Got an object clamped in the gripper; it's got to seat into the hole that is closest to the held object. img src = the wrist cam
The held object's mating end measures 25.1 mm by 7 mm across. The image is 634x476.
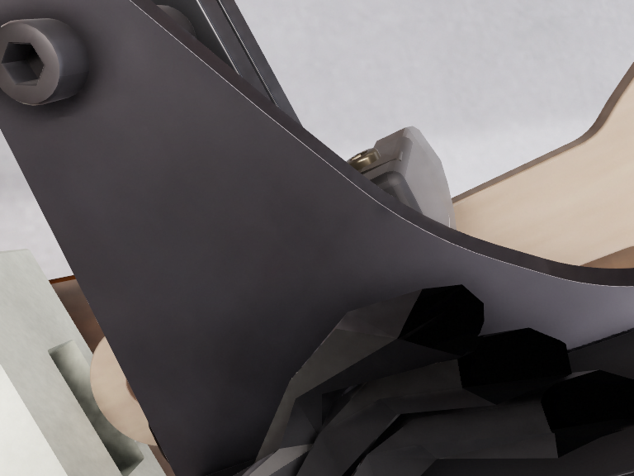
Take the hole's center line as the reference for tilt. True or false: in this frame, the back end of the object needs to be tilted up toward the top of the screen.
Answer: True

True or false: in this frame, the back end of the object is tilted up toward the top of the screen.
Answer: False

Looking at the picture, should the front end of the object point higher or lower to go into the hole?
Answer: lower

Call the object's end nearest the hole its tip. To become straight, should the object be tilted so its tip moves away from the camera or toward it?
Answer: It should be tilted so its tip moves toward the camera.

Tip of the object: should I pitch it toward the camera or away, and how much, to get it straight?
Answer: Toward, 9.3°

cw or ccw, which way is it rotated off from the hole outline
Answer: ccw

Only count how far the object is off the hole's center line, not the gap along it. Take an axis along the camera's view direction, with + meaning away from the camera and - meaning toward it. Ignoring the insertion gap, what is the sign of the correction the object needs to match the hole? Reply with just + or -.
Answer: -
